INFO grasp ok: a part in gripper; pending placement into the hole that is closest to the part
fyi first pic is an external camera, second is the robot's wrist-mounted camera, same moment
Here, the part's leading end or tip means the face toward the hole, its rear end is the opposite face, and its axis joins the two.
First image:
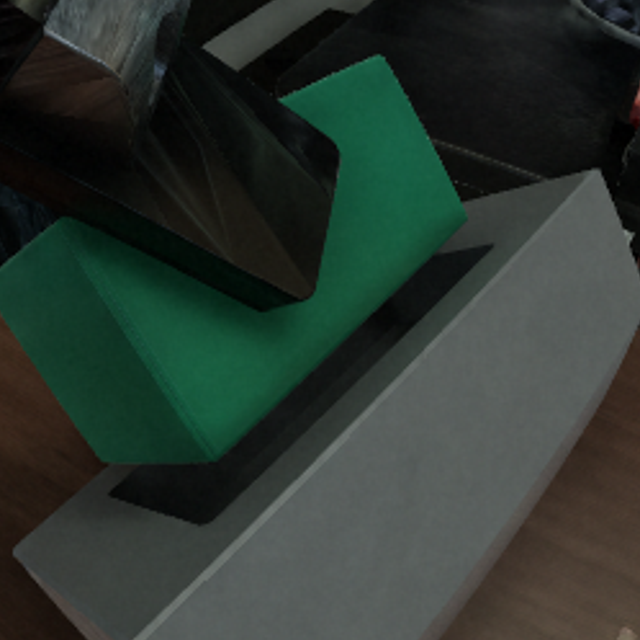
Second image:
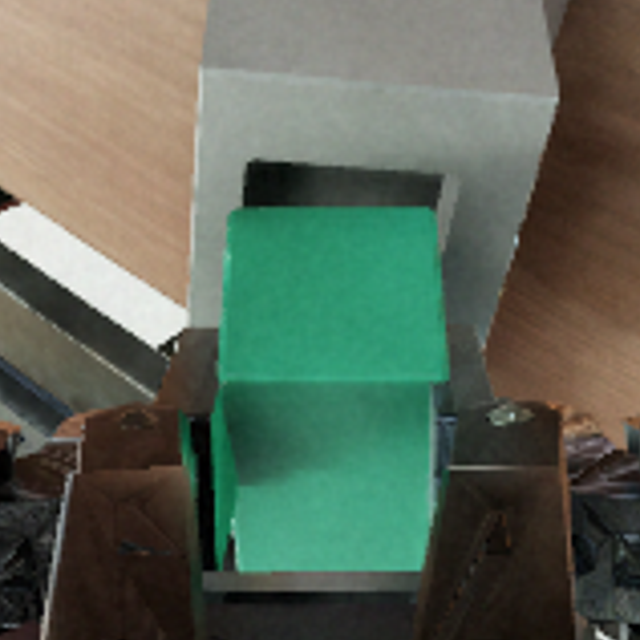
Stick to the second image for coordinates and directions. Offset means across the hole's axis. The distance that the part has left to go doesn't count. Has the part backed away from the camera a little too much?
Yes
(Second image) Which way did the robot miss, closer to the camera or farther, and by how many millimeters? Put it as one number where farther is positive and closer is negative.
+2 mm
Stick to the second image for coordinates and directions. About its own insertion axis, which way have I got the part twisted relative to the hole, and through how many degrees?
Counterclockwise, through 6 degrees.
